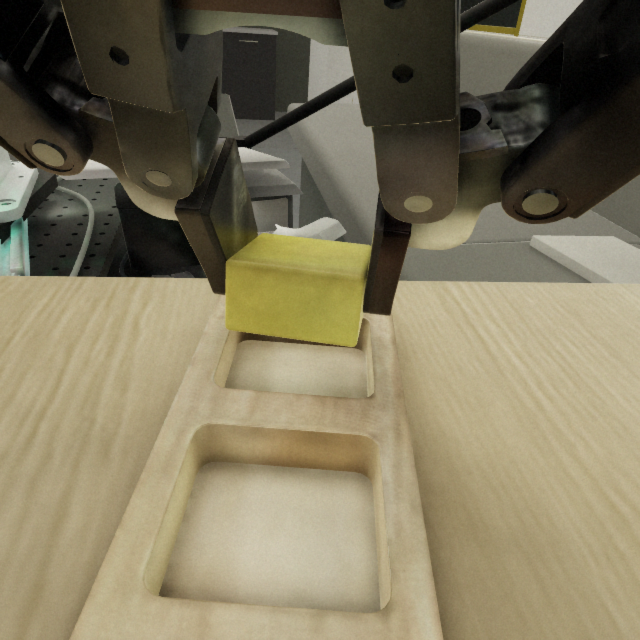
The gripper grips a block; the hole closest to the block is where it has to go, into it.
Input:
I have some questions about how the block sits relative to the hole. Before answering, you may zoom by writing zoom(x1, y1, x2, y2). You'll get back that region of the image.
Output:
zoom(190, 160, 480, 450)
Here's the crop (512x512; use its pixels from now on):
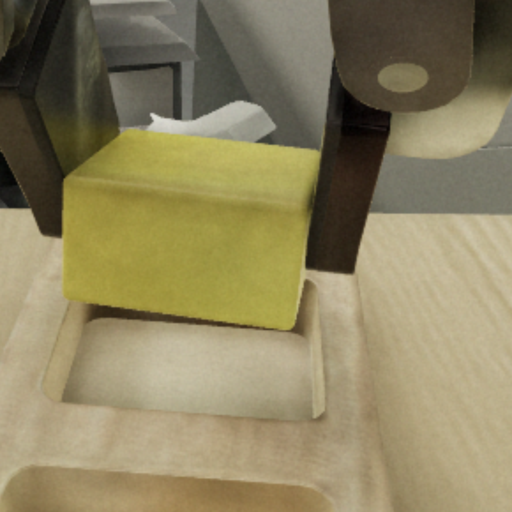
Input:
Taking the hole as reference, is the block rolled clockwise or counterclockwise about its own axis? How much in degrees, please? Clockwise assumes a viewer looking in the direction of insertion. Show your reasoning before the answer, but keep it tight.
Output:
Across its leading end, its midline runs from (93, 262) to (303, 290)
Matched to the hole, that would run from (90, 267) to (303, 285)
So it's rolled about 7° clockwise
Answer: clockwise, 7°
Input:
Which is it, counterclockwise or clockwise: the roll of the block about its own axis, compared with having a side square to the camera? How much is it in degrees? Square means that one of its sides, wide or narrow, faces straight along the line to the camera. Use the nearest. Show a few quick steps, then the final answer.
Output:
Across its leading end, its midline runs from (93, 262) to (303, 290)
Square to the camera, that would run from (89, 269) to (303, 283)
So it's rolled about 9° clockwise
Answer: clockwise, 9°
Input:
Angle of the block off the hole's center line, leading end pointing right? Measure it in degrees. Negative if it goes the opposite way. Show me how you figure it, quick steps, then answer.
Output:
Leading end at (196, 276)
10 mm back along its center line: (201, 211)
If it were straight, that would be at (200, 215)
The difference has a component of 1.3 px right
At about 7.07 px/mm, that's 1.3 / 7.07 = 0.2 mm
Its top leans asin(0.2 / 10) = 1° that way, so its leading end points left
Answer: -1
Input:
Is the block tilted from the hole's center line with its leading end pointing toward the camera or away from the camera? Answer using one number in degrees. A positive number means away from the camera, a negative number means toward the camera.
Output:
-9
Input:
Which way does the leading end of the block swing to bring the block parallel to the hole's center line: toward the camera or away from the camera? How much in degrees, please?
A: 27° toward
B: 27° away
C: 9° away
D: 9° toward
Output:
C
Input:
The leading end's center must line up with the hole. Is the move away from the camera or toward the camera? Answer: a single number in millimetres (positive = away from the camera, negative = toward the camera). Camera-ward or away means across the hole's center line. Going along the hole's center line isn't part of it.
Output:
0.5
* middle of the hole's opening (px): (191, 330)
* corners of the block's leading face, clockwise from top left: (121, 231), (310, 255), (293, 334), (59, 302)
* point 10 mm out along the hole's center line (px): (194, 274)
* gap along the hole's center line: 10.0 mm
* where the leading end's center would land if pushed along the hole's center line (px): (194, 332)
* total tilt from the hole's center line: 9°
